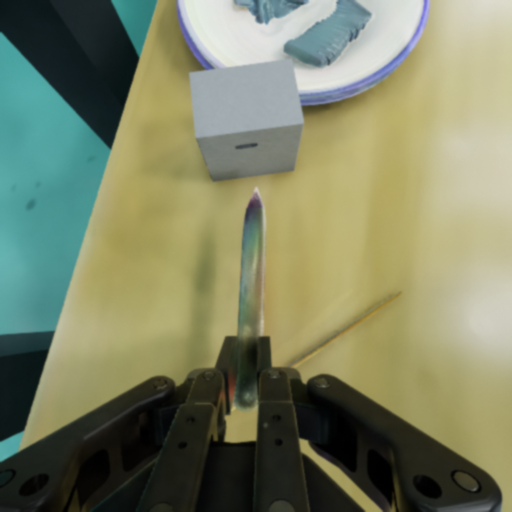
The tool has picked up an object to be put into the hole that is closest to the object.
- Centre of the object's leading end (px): (256, 186)
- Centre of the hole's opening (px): (246, 146)
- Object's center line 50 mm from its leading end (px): (252, 261)
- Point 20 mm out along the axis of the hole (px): (250, 173)
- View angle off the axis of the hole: 56°
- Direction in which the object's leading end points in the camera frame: [0.04, -0.97, 0.22]
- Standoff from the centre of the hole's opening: 28 mm
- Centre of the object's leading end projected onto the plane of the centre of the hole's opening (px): (251, 148)

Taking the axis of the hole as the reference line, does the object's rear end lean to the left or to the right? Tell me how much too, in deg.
Left, 10°

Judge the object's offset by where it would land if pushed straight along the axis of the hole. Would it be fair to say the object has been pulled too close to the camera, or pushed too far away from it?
pushed

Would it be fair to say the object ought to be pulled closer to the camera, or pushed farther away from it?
pulled

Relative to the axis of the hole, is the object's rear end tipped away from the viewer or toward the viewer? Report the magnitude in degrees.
Toward, 1°
